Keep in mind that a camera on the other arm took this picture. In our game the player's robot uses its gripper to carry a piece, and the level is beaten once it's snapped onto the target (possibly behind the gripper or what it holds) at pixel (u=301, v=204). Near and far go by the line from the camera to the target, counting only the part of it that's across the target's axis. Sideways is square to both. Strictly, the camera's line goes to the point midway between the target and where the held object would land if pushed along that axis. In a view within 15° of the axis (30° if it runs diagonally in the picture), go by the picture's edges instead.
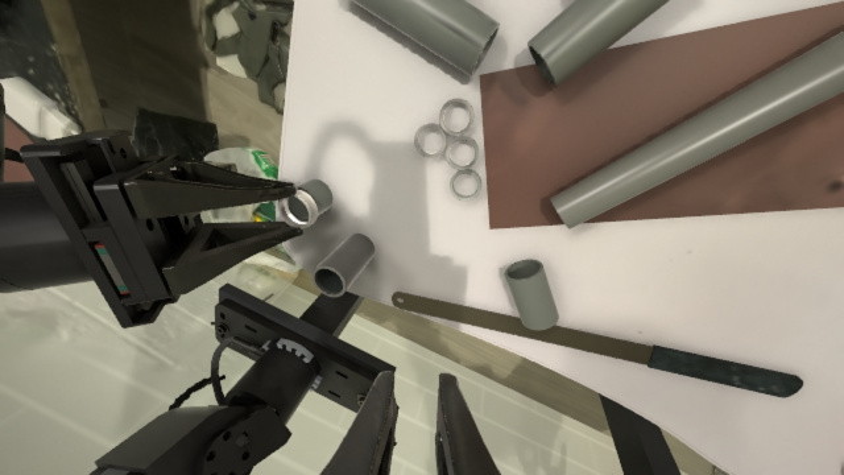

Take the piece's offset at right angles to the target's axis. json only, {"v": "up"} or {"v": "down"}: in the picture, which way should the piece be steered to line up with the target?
{"v": "up"}
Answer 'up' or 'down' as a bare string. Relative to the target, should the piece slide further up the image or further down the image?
up
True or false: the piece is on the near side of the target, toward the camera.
True
